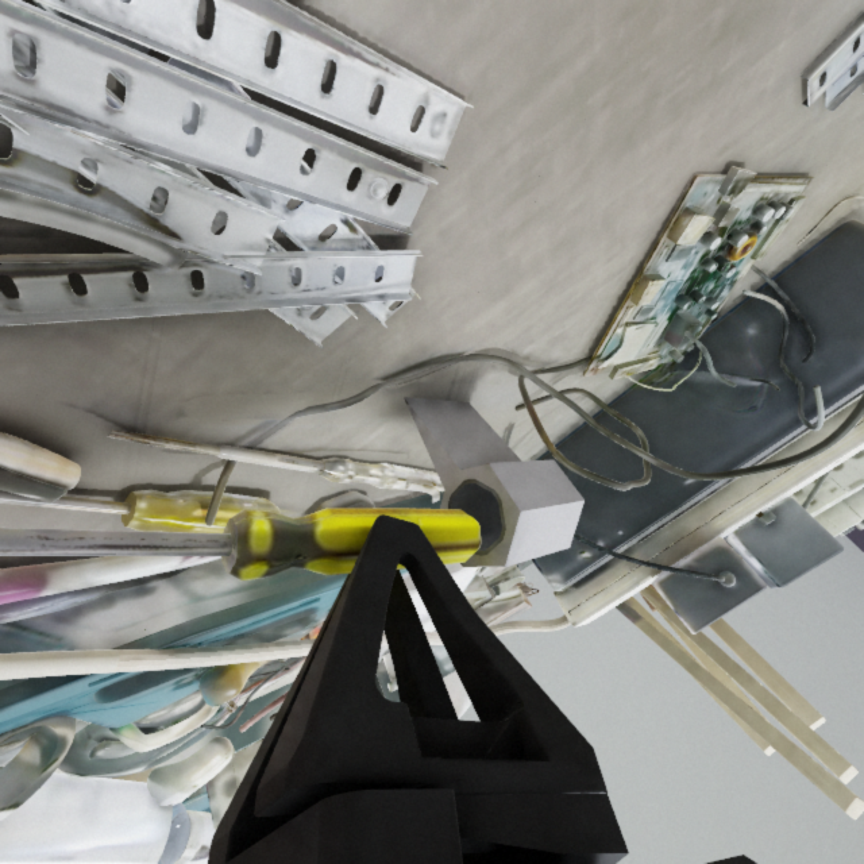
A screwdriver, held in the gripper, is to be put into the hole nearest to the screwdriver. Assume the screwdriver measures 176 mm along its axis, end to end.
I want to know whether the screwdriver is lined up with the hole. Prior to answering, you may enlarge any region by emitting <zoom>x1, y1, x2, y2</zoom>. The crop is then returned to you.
<zoom>300, 340, 600, 640</zoom>
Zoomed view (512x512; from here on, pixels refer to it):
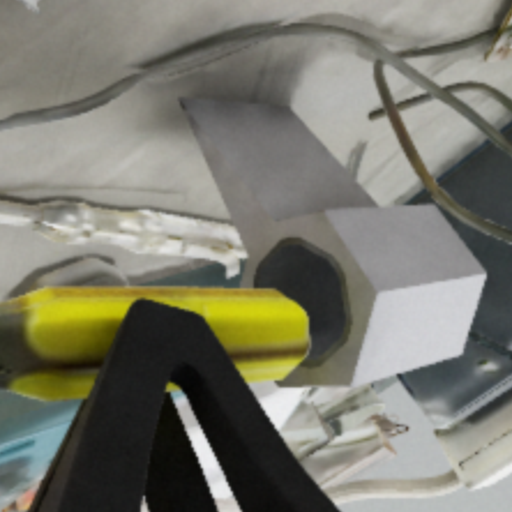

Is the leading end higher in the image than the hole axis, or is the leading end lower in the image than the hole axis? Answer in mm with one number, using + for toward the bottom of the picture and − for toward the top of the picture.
6.9

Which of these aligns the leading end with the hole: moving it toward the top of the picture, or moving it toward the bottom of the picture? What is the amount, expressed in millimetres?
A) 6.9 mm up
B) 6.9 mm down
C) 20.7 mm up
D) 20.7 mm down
A

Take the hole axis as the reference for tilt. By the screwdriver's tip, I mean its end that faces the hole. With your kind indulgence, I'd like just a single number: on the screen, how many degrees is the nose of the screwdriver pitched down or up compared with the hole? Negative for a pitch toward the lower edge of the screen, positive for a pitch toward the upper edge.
-8°

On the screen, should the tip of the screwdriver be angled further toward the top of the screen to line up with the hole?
Yes

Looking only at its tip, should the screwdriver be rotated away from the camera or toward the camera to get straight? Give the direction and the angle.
Away from the camera, 4°
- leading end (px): [294, 334]
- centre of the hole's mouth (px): [299, 301]
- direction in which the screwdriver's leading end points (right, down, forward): [0.79, 0.12, 0.61]
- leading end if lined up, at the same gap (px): [290, 302]
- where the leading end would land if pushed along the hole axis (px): [304, 332]
